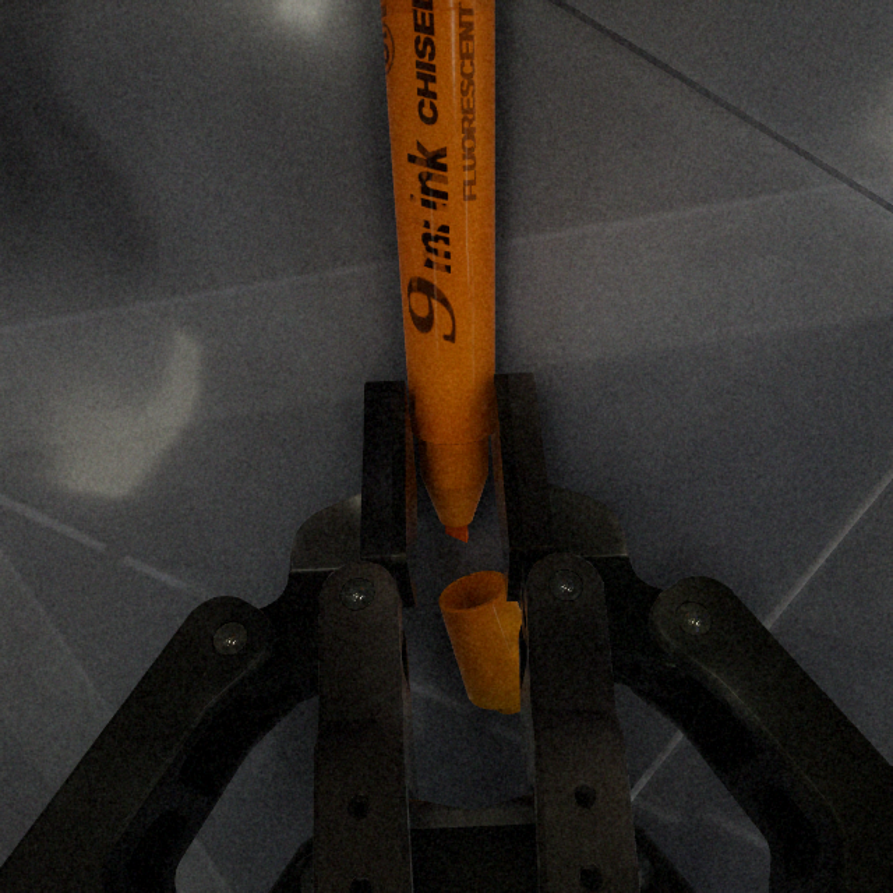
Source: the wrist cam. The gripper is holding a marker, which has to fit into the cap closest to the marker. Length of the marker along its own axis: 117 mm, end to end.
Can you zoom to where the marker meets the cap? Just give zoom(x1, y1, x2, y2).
zoom(320, 430, 560, 670)
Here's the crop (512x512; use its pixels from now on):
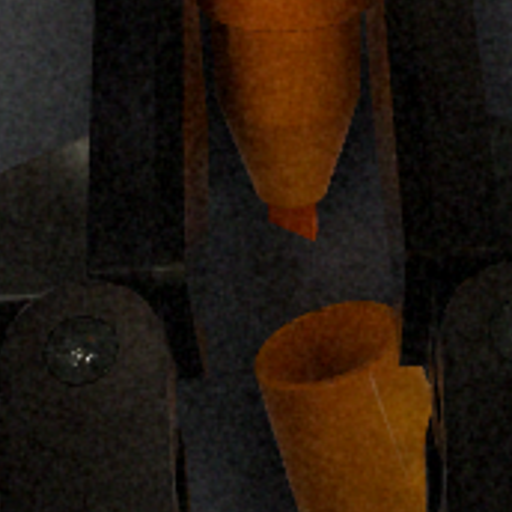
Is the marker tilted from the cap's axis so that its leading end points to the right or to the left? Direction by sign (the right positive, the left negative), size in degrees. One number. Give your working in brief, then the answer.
Leading end at (299, 235)
20 mm back along its center line: (292, 55)
If it were straight, that would be at (235, 57)
The difference has a component of 54.1 px to the right
At about 10.42 px/mm, that's 54.1 / 10.42 = 5.2 mm
Its back end leans asin(5.2 / 20) = 15° that way, so its leading end points to the left
So: -15
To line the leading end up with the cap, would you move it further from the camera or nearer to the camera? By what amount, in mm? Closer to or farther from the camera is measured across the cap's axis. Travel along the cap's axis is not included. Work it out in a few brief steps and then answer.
Leading end at (299, 235), cap at (328, 343)
Gap along the axis ≈ 11.6 mm
Pushed straight in, it lands at (333, 333)
Its miss has a component of 7.7 px further from the camera
Scale that way ≈ 4.76 px/mm
Offset = 7.7 / 4.76 = 1.6 mm
So: nearer, 1.6 mm
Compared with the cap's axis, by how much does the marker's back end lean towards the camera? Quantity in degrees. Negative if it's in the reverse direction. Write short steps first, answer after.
If it were straight, the marker would be seen about 65° from end-on
It's seen about 58° from end-on
Its back end leans 65 - 58 = 7° nearer to the camera, so its leading end points further from the camera
So: 7
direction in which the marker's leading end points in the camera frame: [0.04, 0.91, 0.41]
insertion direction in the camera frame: [0.31, 0.90, 0.31]
